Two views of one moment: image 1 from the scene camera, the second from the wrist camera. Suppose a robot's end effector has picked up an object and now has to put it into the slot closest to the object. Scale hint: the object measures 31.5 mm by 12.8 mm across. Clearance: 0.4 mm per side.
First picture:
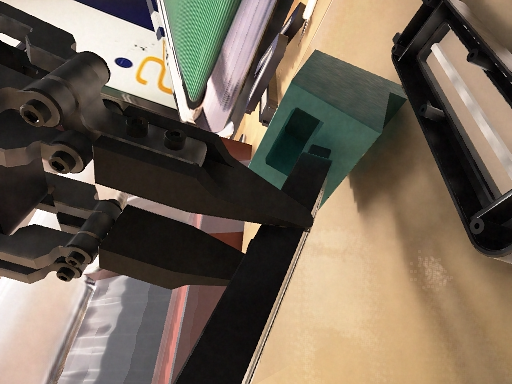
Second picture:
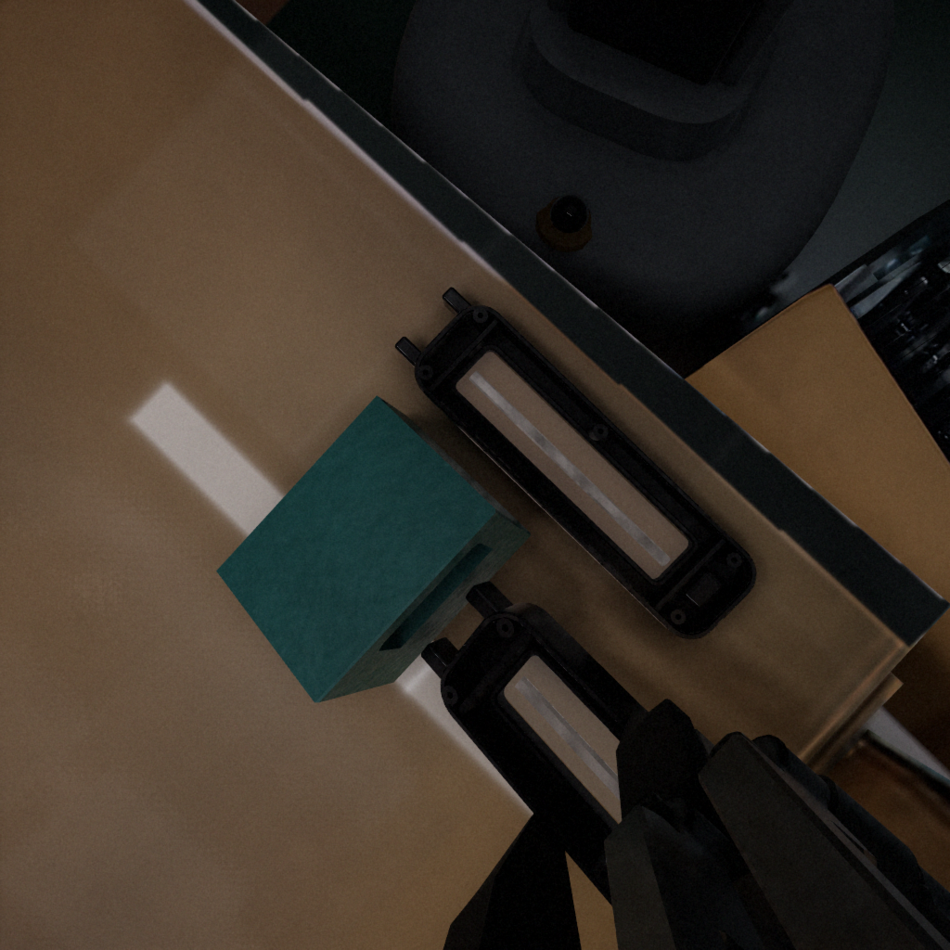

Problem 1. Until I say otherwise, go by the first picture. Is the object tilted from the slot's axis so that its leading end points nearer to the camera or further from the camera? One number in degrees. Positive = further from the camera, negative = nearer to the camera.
1

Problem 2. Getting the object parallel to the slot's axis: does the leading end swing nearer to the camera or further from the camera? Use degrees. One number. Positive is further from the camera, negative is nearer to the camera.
-1

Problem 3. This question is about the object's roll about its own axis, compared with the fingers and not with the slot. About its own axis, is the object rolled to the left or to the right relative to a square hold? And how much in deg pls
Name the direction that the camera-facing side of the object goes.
11° left

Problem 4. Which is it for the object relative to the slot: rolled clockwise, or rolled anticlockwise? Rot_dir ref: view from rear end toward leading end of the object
Anticlockwise

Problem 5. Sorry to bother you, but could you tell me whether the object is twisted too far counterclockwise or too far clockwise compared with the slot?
Counterclockwise

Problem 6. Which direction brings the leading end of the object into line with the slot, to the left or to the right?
Left

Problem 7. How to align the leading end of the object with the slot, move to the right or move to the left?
Left

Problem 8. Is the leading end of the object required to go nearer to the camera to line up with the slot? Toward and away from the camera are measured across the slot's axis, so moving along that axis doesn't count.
Yes

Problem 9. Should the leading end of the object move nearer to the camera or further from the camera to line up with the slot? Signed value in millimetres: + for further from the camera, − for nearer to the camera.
-5

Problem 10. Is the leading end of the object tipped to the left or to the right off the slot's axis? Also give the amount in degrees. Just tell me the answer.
1° right
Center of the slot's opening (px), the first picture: (291, 143)
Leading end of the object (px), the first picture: (315, 169)
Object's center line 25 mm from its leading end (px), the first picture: (298, 206)
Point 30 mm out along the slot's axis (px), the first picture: (268, 185)
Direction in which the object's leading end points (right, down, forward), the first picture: [0.37, -0.58, 0.73]
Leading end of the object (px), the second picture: (454, 617)
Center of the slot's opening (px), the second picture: (437, 597)
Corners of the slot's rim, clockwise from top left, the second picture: (477, 542), (493, 548), (400, 648), (375, 651)
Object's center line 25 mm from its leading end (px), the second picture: (526, 695)
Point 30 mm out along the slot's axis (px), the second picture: (532, 701)
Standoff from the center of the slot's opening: 3 mm
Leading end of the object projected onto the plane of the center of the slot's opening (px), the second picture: (447, 609)
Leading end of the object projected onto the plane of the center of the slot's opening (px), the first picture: (316, 166)

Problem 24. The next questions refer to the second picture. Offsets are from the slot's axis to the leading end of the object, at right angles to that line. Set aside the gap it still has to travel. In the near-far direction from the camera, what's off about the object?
It's too far from the camera.
